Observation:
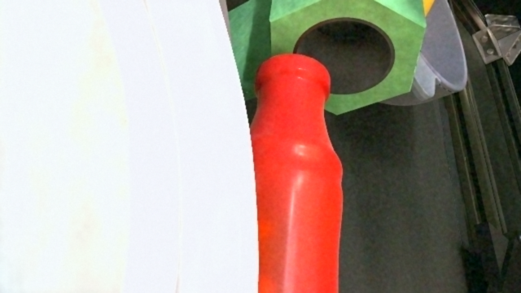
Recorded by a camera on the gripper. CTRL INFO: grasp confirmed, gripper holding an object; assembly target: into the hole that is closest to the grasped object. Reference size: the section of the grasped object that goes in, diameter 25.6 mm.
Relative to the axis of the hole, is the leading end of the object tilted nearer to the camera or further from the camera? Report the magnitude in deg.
nearer, 8 degrees
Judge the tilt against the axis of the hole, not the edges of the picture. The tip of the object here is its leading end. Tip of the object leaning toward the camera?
Yes
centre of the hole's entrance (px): [343, 58]
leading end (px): [293, 76]
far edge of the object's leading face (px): [293, 97]
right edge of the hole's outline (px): [390, 60]
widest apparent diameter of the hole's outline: 95 px
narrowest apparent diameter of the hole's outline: 71 px
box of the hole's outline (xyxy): [296, 20, 390, 92]
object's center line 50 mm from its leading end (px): [279, 241]
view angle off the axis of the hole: 41 degrees
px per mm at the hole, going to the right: 3.4
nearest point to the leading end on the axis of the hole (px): [342, 79]
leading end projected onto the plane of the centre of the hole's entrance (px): [295, 55]
